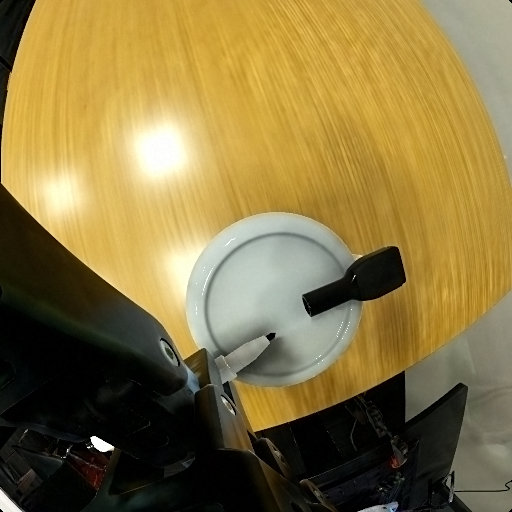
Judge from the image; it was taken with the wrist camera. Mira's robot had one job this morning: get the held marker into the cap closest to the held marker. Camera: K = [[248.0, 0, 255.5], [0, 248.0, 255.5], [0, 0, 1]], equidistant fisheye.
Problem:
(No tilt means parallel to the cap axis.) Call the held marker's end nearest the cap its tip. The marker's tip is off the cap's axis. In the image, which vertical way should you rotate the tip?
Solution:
Down

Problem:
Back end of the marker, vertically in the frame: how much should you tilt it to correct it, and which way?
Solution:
16°, up

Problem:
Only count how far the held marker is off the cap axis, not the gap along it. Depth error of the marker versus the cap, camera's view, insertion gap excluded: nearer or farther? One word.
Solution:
nearer

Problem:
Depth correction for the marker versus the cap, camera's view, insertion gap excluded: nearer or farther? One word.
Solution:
farther

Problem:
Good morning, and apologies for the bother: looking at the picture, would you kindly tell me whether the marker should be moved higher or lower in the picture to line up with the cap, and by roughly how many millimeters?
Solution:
Higher, by 5.2 mm

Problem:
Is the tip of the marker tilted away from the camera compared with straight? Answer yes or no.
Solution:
yes
